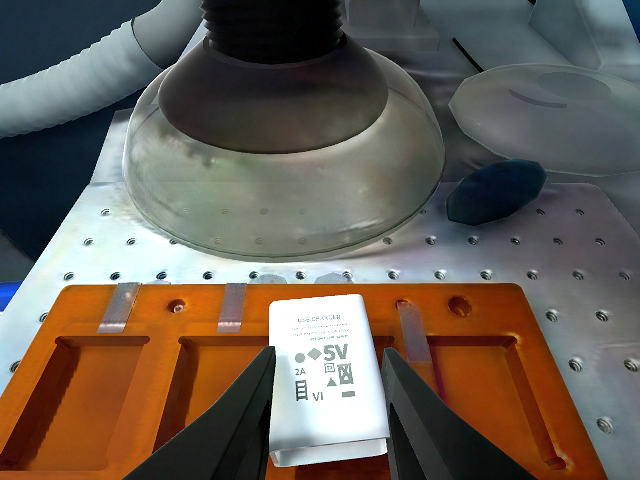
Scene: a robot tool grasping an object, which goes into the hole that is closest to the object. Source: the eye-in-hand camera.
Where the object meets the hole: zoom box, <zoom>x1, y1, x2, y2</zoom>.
<zoom>180, 170, 490, 480</zoom>
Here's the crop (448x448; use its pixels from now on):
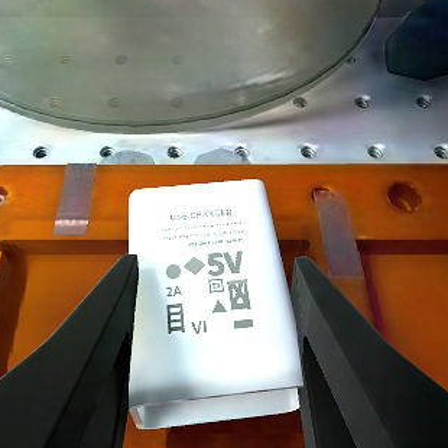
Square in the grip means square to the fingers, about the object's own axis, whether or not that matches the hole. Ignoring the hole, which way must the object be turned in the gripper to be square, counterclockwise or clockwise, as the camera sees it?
It must be turned clockwise in the gripper.
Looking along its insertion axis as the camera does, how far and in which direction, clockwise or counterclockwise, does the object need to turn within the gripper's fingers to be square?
It needs to turn 7° clockwise in the fingers.
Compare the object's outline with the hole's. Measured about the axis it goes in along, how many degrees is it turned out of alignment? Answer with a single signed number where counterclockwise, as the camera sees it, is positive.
+6 degrees
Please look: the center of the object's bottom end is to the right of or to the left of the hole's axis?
Left
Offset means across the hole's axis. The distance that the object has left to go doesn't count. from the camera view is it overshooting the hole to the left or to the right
to the left
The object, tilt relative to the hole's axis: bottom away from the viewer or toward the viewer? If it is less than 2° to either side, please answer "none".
none
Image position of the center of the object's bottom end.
(206, 312)
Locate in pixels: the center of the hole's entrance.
(246, 325)
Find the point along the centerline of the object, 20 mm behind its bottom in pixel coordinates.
(207, 279)
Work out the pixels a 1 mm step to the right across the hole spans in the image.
4.0
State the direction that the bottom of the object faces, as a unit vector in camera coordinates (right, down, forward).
[-0.01, 0.66, 0.75]
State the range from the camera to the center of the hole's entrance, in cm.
14.2 cm
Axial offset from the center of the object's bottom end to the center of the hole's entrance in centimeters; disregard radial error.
0.83 cm
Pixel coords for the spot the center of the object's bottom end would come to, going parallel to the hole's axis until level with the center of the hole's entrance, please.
(206, 323)
